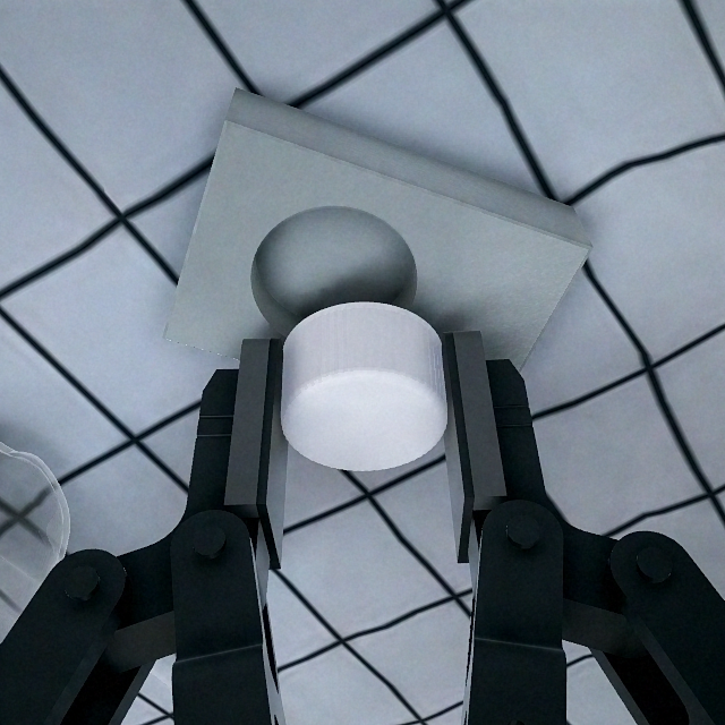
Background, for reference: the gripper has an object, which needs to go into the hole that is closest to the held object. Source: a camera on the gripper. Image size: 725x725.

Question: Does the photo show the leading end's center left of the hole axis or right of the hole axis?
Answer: right
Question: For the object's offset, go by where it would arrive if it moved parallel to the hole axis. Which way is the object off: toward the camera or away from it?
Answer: Away from the camera, 13 mm.
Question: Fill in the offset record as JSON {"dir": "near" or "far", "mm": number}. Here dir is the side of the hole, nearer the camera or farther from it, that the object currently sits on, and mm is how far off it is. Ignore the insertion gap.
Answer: {"dir": "far", "mm": 13}
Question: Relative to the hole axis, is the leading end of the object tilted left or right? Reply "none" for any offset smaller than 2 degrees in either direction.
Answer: none
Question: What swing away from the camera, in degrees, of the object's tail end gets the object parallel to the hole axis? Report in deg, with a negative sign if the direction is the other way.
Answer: -14
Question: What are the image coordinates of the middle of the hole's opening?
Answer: (334, 282)
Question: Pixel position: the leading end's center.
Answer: (362, 357)
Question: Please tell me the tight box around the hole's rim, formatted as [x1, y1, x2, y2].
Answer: [250, 206, 416, 350]
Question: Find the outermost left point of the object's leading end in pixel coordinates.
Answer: (282, 358)
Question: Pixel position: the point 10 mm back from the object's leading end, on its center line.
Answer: (363, 397)
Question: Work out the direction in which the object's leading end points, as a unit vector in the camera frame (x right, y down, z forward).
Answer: [-0.02, -0.76, 0.65]
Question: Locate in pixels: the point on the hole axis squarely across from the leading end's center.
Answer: (333, 302)
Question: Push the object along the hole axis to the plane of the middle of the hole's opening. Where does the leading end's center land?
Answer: (362, 336)
